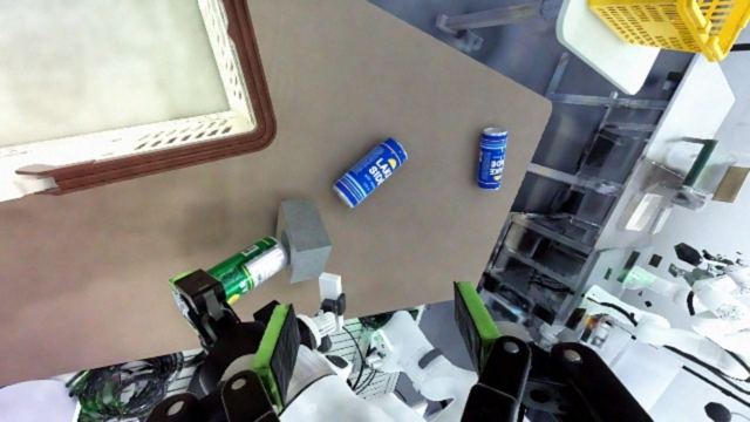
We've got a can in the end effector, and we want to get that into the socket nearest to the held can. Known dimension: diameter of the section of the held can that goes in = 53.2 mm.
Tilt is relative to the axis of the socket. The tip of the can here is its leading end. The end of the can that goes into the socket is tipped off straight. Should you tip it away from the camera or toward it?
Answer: toward
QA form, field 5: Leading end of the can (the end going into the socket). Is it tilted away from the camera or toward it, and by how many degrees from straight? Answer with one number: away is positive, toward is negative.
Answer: 17.9°
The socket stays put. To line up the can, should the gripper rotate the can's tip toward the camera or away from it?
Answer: Rotate the tip 17.9° toward the camera.
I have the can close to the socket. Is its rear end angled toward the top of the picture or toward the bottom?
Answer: Bottom
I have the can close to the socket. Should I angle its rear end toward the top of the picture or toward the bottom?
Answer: Top
